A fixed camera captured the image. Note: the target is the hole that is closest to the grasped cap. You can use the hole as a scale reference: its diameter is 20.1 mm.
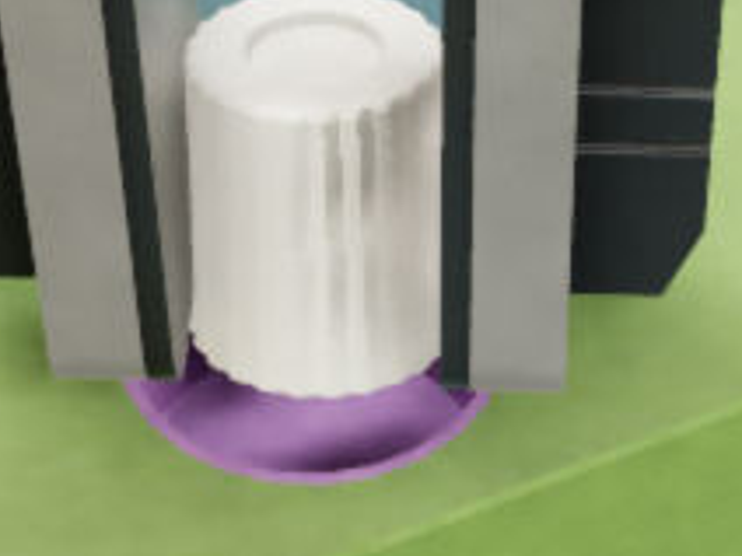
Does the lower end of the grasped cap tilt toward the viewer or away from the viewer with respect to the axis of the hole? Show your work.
If it were straight, the grasped cap would be seen about 45° from end-on
It's seen about 56° from end-on
Its rear end leans 56 - 45 = 11° away from the viewer, so its lower end points toward the viewer
Answer: toward
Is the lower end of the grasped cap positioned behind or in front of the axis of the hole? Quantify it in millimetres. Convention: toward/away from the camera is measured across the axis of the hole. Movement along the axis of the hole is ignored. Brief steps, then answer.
Lower end at [324, 324], hole at [311, 341]
Gap along the axis ≈ 1.8 mm
Pushed straight in, it lands at [324, 347]
Its miss has a component of 5.7 px toward the viewer
Scale that way ≈ 12.68 px/mm
Offset = 5.7 / 12.68 = 0.4 mm
Answer: in front, 0.4 mm
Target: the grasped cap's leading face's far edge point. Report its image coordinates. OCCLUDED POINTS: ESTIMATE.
[322, 250]
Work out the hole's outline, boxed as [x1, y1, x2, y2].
[131, 217, 489, 473]
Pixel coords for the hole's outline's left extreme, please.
[131, 345]
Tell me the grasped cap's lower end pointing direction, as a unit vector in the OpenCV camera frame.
[0.00, 0.79, 0.61]
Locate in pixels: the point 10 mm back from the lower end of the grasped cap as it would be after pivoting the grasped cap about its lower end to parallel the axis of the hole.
[321, 195]
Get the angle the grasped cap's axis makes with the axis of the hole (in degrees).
11°
